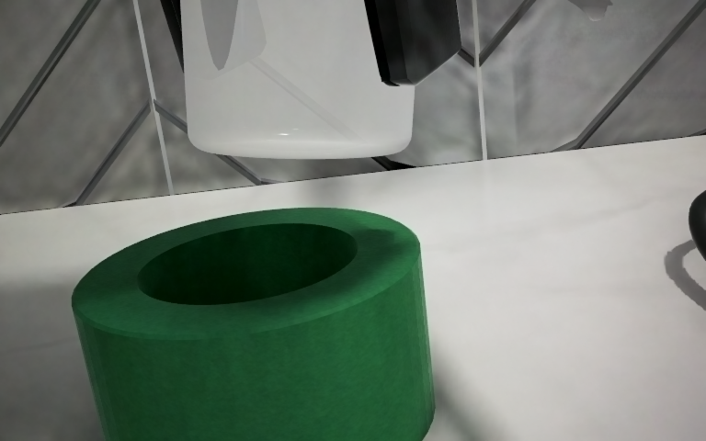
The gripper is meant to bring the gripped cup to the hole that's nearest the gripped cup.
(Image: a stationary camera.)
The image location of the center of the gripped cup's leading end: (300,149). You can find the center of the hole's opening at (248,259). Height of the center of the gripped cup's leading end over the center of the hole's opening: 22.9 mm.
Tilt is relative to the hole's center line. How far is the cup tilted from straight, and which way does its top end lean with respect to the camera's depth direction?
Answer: 6.6 degrees, top end away from the camera

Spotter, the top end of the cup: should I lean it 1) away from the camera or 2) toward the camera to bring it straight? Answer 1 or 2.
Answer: 2

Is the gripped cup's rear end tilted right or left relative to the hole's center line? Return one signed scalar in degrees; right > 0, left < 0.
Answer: 8.4

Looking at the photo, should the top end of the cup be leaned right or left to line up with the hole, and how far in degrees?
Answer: Left, 8.4°

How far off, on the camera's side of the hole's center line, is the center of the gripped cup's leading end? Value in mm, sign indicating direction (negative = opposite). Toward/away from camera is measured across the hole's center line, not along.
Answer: 5
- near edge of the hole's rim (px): (249,301)
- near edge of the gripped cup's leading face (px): (309,160)
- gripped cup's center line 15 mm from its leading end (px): (300,73)
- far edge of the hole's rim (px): (247,226)
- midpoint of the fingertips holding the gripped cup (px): (319,76)
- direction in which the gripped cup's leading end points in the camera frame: [-0.02, 0.98, 0.18]
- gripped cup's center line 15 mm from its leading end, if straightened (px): (290,74)
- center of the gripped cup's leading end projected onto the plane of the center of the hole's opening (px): (315,256)
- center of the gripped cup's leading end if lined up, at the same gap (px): (231,154)
